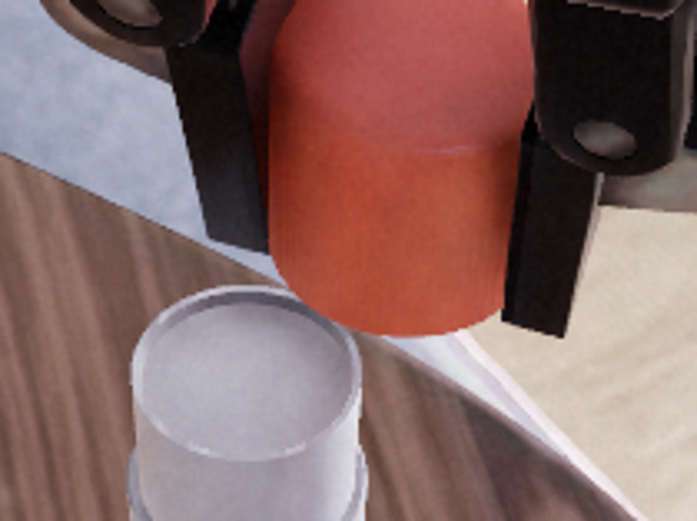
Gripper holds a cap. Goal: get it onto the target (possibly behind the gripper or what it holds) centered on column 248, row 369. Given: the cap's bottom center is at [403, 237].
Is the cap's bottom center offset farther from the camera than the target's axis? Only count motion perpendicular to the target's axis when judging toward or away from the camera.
Yes
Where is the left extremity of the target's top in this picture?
[130, 364]
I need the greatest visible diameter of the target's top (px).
230 px
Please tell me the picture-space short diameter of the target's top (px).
175 px
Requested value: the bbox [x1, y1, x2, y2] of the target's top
[131, 285, 361, 460]
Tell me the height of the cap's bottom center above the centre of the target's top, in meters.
0.0170 m
